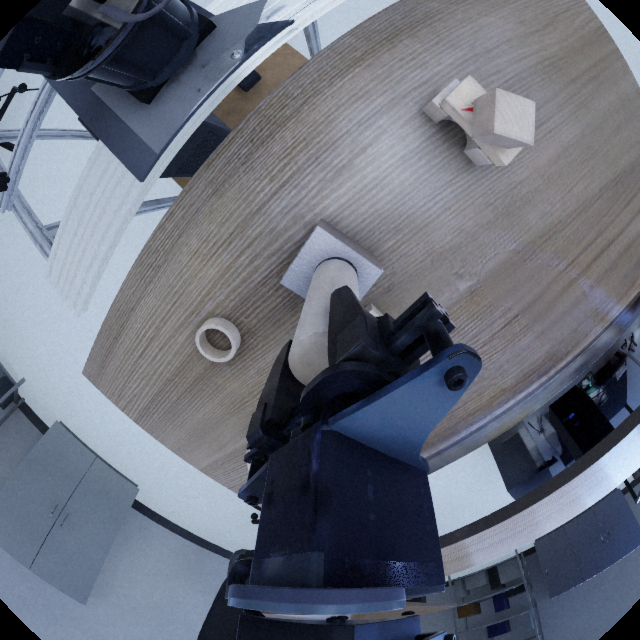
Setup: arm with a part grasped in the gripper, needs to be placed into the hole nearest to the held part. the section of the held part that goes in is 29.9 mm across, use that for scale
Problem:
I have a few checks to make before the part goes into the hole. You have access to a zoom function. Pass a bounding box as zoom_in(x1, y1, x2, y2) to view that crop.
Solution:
zoom_in(280, 230, 430, 380)
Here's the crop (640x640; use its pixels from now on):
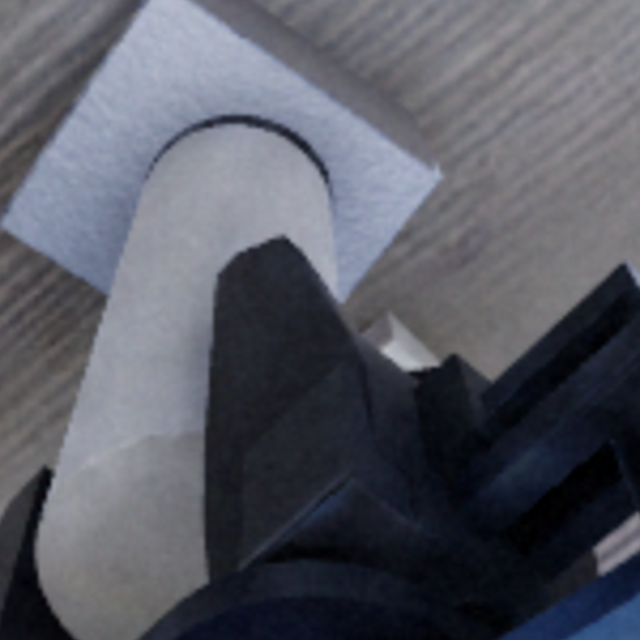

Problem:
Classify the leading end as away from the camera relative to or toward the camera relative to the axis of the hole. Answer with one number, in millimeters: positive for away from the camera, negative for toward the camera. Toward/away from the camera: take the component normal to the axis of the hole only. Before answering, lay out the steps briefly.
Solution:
Leading end at (235, 216), hole at (237, 208)
Gap along the axis ≈ 3.1 mm
Pushed straight in, it lands at (235, 210)
Its miss has a component of 1.4 px away from the camera
Scale that way ≈ 6.01 px/mm
Offset = 1.4 / 6.01 = 0.2 mm
Final answer: 0.2

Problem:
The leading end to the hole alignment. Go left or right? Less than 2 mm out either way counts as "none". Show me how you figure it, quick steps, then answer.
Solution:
Leading end at (235, 216), hole at (237, 208)
Gap along the axis ≈ 3.1 mm
Pushed straight in, it lands at (235, 210)
Its miss has a component of 2.0 px left
Scale that way ≈ 6.35 px/mm
Offset = 2.0 / 6.35 = 0.3 mm
Final answer: none

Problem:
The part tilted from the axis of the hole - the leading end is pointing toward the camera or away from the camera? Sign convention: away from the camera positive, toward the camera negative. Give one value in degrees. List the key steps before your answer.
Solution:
Leading end at (235, 216)
50 mm back along its center line: (217, 367)
If it were straight, that would be at (227, 349)
The difference has a component of 18.4 px away from the camera
At about 7.62 px/mm, that's 18.4 / 7.62 = 2.4 mm
Its back end leans asin(2.4 / 50) = 3° that way, so its leading end points toward the camera
Final answer: -3

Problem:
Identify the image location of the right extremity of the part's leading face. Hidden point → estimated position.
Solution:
(330, 222)

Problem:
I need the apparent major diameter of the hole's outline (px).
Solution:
194 px

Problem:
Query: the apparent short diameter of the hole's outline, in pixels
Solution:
183 px

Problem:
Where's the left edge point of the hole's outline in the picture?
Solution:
(140, 203)

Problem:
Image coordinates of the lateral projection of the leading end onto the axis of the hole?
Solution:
(237, 214)

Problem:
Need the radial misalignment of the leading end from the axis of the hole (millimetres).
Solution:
0.4 mm
